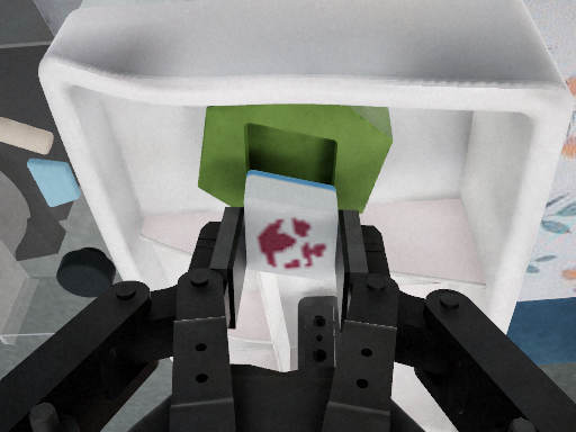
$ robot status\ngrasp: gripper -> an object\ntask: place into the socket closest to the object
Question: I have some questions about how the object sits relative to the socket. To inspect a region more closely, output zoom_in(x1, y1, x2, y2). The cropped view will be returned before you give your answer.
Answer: zoom_in(200, 100, 390, 290)
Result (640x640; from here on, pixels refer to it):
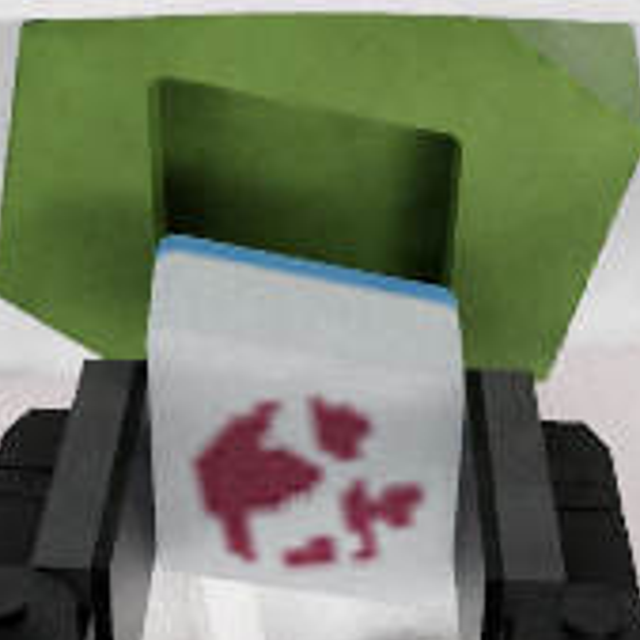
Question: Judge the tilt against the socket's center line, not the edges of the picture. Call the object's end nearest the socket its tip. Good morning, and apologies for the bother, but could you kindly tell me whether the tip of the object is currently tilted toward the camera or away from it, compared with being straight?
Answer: Away
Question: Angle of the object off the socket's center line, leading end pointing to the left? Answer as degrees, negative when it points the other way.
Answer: 1
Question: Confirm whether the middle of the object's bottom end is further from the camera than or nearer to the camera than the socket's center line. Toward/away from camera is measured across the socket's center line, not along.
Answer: further
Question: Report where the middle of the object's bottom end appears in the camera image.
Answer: (306,369)
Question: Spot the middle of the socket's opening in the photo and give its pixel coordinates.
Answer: (304,222)
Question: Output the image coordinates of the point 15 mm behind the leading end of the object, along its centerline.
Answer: (306,460)
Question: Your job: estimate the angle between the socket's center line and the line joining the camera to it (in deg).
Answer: 42 degrees
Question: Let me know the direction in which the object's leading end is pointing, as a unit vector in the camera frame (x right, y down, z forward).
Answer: [0.00, -0.62, 0.79]
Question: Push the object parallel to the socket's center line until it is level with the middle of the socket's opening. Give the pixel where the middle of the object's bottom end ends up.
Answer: (309,290)
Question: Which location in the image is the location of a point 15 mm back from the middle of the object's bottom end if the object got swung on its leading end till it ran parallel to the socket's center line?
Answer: (302,477)
